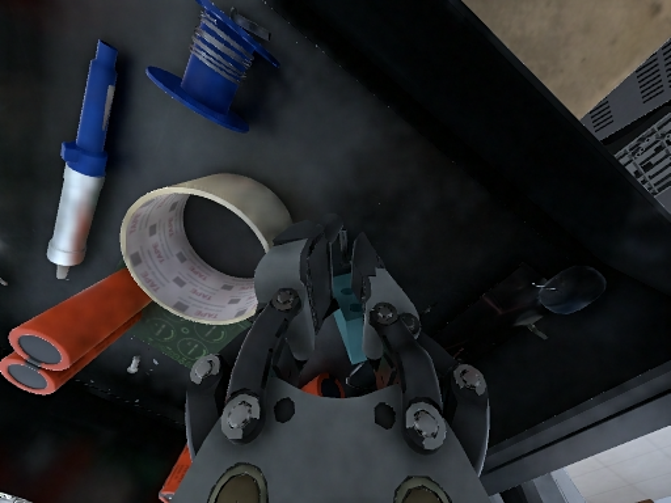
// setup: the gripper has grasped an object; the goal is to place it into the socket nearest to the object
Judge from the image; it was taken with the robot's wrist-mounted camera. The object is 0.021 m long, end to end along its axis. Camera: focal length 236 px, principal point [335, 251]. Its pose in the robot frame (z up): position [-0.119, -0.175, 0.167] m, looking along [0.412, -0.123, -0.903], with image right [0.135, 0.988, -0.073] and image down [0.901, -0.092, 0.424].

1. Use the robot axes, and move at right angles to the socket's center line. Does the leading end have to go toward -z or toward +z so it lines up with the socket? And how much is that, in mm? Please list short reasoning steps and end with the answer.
Move to the right ≈ 2.3 mm, along [0.00, 1.00, -0.08]
Move away from the viewer ≈ -0.6 mm, along [0.00, -0.08, -1.00]
z: 2.3 × -0.08 + -0.6 × -1.0 = 0.4 mm
Answer: 0.4 mm +z
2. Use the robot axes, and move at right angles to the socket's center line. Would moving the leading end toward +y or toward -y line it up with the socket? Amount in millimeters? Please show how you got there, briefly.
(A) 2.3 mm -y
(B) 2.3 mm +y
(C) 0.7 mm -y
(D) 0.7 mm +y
Move to the right ≈ 2.3 mm, along [0.00, 1.00, -0.08]
Move away from the viewer ≈ -0.6 mm, along [0.00, -0.08, -1.00]
y: 2.3 × 1.0 + -0.6 × -0.08 = 2.3 mm
Answer: B
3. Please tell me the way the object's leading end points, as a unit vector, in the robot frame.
[1.00, -0.01, 0.08]
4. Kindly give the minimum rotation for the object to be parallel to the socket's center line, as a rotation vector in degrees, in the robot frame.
[0, 4, 1]
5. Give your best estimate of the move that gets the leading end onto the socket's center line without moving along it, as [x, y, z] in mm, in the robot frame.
[0.0, 2.3, 0.4]
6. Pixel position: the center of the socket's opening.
[355, 307]
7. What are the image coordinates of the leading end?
[346, 265]
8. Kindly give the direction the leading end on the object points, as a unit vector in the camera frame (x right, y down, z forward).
[0.11, 0.93, 0.34]
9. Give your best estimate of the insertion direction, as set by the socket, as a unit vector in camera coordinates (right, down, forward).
[0.14, 0.90, 0.41]
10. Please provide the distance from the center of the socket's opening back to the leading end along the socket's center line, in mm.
29.3
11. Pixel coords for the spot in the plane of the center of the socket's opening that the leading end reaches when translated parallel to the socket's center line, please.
[352, 307]
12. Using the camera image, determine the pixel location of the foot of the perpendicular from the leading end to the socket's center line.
[350, 265]
